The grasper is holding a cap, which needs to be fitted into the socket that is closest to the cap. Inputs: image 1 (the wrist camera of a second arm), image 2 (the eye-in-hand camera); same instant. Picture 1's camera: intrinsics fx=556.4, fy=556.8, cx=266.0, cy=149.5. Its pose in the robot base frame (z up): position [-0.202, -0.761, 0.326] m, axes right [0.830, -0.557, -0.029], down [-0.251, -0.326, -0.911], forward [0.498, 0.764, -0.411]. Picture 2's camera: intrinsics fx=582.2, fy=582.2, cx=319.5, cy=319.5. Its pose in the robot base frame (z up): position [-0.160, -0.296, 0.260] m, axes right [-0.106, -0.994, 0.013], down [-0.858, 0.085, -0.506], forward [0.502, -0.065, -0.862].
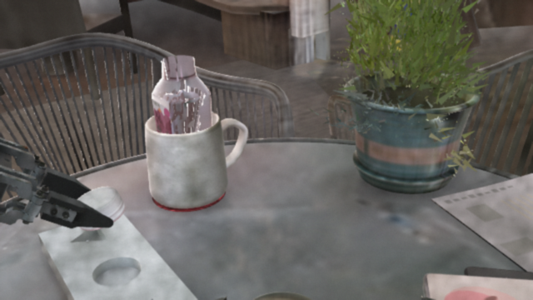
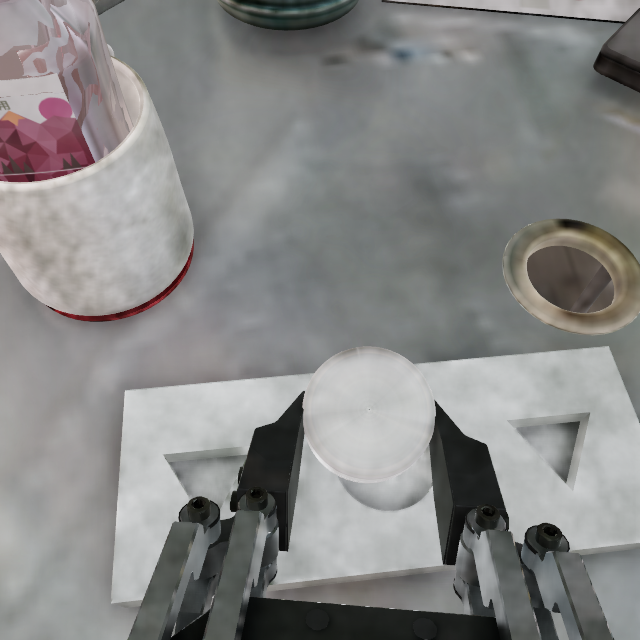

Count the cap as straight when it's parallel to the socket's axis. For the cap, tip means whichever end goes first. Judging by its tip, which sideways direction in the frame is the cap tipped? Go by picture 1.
Right
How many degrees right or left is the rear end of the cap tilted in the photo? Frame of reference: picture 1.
13.4° left.
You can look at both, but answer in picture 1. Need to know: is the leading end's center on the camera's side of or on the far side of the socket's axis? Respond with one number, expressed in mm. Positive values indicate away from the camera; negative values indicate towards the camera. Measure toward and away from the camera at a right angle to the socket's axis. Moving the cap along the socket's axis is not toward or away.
12
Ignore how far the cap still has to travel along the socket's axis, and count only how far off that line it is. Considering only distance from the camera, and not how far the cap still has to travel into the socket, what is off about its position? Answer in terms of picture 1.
It is too far from the camera
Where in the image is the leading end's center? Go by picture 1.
(102, 215)
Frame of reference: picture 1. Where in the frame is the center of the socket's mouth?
(117, 271)
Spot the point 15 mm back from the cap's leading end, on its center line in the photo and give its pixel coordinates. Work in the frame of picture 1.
(95, 202)
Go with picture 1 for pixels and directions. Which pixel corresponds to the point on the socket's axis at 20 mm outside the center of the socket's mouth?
(113, 252)
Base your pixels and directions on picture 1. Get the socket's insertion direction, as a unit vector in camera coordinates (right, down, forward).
[0.03, 0.91, 0.41]
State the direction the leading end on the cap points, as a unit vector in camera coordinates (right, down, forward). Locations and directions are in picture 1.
[0.25, 0.85, 0.46]
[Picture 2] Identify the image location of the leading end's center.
(366, 417)
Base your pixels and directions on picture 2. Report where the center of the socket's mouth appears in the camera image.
(385, 457)
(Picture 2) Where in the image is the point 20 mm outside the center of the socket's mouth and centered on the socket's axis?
(391, 442)
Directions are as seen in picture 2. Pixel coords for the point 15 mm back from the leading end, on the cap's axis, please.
(368, 411)
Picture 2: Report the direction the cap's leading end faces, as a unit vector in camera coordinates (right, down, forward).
[0.03, 0.30, 0.95]
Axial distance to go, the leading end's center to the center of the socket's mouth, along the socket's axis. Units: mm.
52 mm
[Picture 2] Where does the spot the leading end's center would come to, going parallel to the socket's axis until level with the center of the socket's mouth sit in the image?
(355, 463)
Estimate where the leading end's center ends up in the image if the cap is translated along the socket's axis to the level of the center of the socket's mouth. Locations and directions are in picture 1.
(110, 264)
